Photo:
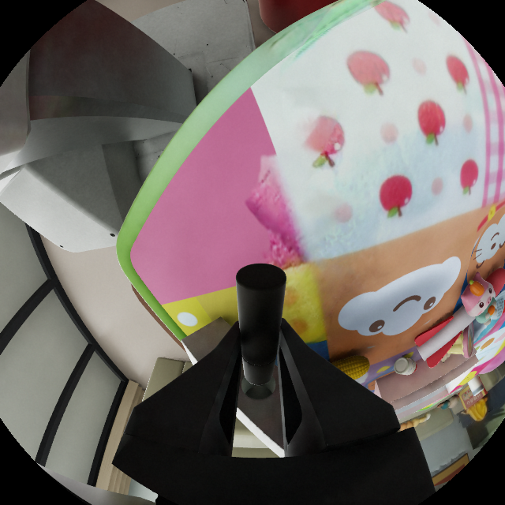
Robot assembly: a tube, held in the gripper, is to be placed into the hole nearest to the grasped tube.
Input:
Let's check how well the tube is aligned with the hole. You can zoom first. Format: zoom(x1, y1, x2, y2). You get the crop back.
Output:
zoom(190, 290, 320, 420)
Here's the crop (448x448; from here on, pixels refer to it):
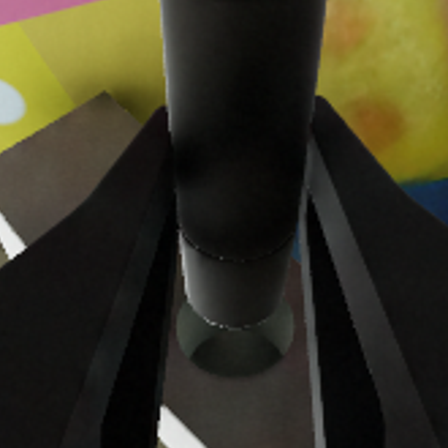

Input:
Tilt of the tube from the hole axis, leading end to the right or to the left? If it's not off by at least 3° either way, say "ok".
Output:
ok

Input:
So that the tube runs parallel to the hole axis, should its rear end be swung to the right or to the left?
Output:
left

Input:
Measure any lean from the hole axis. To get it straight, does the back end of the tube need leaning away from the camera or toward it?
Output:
Toward the camera

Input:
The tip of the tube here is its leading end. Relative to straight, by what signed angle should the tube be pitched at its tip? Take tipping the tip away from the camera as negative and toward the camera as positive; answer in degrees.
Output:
-5°

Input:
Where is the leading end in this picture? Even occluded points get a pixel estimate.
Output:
[235, 288]

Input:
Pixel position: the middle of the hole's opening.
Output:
[235, 325]

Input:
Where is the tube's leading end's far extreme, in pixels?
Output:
[233, 250]

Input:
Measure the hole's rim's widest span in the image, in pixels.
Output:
118 px

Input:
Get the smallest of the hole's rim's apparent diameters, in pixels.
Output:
102 px

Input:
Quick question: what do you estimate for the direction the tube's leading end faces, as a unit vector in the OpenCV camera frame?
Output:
[0.00, 0.90, 0.43]

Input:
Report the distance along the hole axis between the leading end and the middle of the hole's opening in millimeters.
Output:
17.2 mm

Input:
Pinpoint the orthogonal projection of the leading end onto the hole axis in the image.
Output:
[234, 290]

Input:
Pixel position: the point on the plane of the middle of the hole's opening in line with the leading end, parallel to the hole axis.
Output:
[236, 324]
